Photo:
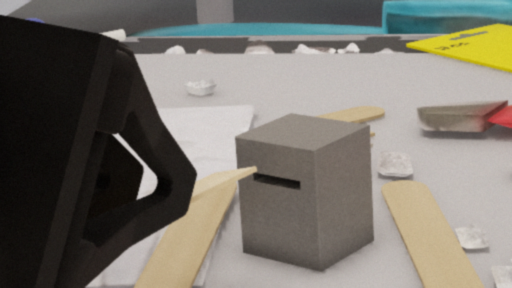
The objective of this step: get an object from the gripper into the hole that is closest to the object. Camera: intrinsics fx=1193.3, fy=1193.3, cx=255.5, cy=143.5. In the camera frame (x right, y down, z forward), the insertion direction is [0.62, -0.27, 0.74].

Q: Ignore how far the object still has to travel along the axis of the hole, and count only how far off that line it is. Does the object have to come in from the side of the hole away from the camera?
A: No
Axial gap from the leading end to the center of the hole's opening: 23.3 mm
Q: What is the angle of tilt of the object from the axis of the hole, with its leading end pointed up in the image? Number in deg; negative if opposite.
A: +1
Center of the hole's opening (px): (276, 181)
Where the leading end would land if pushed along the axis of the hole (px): (278, 152)
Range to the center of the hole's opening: 41.7 cm
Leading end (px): (235, 171)
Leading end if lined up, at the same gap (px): (234, 201)
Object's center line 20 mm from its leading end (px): (196, 190)
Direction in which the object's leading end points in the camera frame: [0.62, -0.29, 0.73]
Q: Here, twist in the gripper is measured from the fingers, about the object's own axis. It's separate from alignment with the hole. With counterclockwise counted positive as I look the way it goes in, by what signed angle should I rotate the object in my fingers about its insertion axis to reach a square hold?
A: -20°
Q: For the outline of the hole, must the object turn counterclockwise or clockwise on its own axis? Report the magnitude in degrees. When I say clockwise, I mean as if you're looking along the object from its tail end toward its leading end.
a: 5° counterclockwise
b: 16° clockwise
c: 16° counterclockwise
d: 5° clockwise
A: b
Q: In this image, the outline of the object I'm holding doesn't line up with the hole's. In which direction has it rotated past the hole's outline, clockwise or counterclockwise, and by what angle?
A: Counterclockwise, 16°.
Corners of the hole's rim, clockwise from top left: (253, 172), (300, 181), (300, 190), (253, 181)
